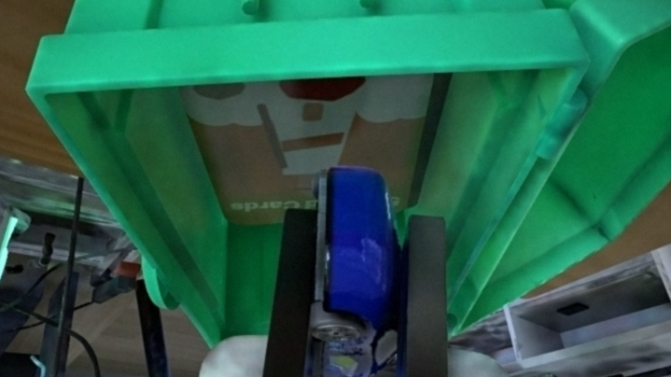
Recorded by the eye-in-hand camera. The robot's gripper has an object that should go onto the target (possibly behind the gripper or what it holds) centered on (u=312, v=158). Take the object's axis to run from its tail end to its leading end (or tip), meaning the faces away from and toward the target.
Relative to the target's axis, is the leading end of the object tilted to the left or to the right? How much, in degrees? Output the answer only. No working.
6° right

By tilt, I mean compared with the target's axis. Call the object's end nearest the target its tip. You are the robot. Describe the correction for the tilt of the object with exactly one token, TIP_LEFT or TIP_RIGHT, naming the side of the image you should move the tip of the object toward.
TIP_LEFT

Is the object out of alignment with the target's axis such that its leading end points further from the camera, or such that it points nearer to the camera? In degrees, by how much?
0°

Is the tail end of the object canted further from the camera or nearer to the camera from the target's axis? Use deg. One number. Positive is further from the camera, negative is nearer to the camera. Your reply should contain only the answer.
0

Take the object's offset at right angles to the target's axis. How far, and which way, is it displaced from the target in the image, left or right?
6 mm right

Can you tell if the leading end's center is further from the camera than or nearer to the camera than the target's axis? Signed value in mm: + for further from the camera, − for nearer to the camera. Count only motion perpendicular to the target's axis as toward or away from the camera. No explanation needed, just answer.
-2

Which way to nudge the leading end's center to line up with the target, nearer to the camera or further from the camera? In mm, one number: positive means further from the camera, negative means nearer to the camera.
2
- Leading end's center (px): (342, 228)
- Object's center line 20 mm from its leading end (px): (341, 306)
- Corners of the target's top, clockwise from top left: (170, 73), (439, 55), (405, 214), (226, 227)
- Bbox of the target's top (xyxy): [170, 55, 439, 227]
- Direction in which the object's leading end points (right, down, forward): [0.03, -0.85, 0.52]
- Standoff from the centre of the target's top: 24 mm
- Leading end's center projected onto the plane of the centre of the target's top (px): (335, 151)
